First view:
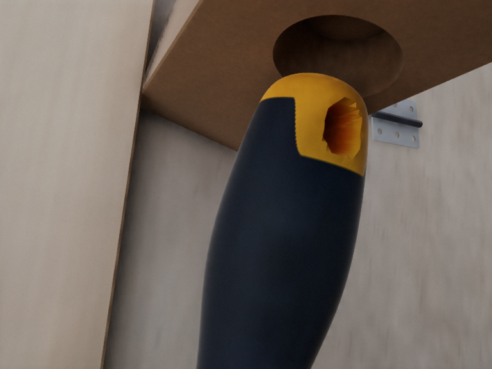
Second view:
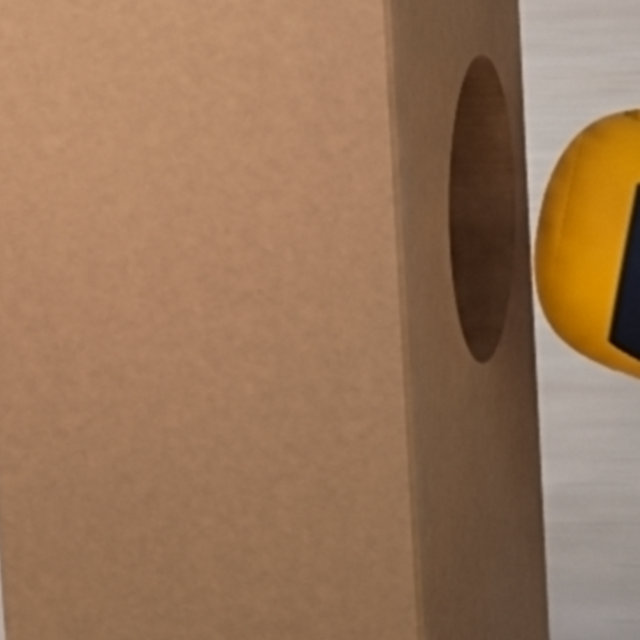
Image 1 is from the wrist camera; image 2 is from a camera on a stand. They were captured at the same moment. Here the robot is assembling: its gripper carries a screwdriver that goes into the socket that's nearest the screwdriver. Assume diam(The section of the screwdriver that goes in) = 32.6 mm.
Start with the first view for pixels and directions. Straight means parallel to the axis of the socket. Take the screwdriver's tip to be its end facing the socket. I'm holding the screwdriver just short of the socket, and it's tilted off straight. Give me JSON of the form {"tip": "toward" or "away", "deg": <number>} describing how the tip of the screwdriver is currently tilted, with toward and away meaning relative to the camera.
{"tip": "toward", "deg": 14}
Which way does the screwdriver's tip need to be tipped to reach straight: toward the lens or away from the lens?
Away from the lens, by 14°.
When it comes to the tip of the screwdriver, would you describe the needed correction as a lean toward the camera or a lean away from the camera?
Away
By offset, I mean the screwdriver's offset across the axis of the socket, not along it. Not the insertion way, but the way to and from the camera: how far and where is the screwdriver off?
0.8 mm too close to the camera
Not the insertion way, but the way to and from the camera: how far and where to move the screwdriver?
0.8 mm farther from the camera
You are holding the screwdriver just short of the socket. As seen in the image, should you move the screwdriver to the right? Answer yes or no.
Yes
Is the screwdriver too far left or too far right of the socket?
left
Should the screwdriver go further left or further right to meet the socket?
right
